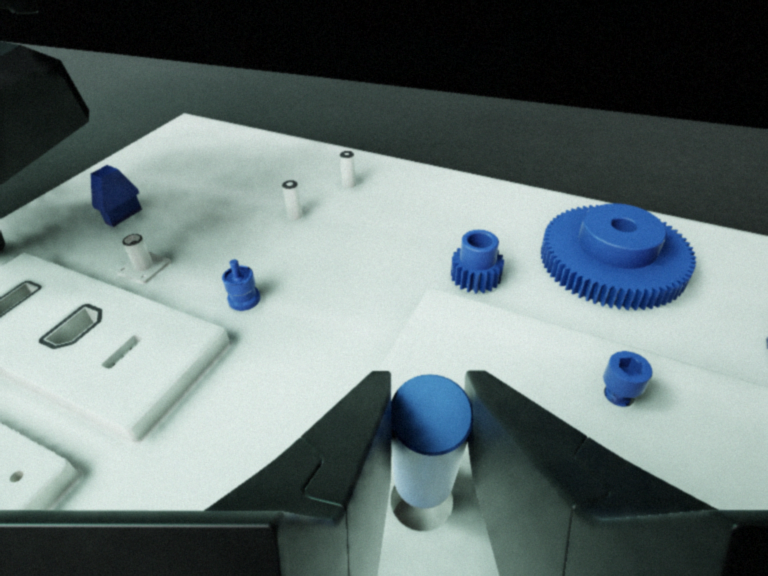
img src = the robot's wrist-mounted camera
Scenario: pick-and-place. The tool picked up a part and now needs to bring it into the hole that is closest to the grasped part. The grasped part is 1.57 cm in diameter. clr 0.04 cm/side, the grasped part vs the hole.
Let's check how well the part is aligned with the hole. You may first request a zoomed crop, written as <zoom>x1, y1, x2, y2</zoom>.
<zoom>240, 226, 590, 576</zoom>
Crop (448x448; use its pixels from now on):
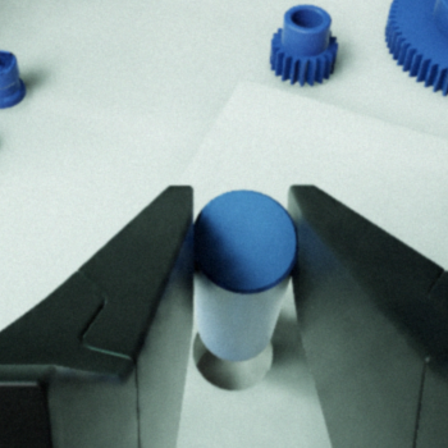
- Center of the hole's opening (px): (232, 350)
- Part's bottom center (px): (235, 321)
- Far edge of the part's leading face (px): (237, 283)
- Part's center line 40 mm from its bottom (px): (242, 258)
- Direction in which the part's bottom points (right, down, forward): [0.03, 0.55, 0.83]

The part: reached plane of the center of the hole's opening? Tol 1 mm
No
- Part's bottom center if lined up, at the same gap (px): (233, 329)
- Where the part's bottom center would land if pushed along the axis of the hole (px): (234, 342)
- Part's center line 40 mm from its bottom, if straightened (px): (240, 203)

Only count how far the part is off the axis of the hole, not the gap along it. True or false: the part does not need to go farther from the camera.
True

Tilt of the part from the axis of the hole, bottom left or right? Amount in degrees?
Left, 1 deg

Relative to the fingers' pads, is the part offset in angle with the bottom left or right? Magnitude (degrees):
Right, 1 deg

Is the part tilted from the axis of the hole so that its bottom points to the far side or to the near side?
Far side
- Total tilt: 14 deg
